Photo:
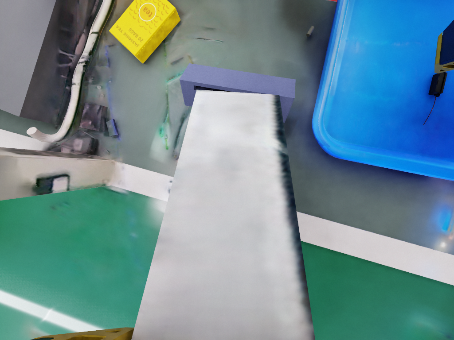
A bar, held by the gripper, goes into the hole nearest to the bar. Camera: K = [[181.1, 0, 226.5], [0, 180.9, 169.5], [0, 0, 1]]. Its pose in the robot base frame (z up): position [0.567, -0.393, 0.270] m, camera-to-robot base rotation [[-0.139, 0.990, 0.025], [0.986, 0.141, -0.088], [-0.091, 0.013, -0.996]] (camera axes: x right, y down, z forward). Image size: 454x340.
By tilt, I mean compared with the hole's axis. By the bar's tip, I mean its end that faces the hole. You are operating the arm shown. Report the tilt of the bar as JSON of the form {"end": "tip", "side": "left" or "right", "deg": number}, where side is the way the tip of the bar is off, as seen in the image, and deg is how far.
{"end": "tip", "side": "left", "deg": 8.2}
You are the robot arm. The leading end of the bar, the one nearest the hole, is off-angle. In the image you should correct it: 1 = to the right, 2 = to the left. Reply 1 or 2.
1
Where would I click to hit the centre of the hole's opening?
(227, 93)
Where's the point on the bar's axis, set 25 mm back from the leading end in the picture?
(236, 112)
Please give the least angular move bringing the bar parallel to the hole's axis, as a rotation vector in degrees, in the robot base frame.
[5, 1, -7]
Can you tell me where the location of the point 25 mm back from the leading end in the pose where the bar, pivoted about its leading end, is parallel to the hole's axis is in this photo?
(232, 112)
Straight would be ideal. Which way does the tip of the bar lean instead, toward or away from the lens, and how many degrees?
Away from the lens, 3.4°
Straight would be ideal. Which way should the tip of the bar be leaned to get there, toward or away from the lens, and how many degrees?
Toward the lens, 3.4°
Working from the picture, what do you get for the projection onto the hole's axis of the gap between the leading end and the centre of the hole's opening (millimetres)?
26
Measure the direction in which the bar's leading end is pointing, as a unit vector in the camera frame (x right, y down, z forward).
[0.07, -0.84, 0.54]
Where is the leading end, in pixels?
(237, 94)
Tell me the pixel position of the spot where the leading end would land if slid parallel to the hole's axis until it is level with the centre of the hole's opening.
(242, 78)
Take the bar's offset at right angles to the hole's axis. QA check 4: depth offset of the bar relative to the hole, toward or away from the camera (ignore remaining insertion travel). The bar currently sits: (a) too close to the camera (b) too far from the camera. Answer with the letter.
a
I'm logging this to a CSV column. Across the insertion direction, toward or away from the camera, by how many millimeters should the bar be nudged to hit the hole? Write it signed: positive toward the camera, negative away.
-23
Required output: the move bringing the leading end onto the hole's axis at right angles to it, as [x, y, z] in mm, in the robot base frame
[9.7, -16.0, -16.7]
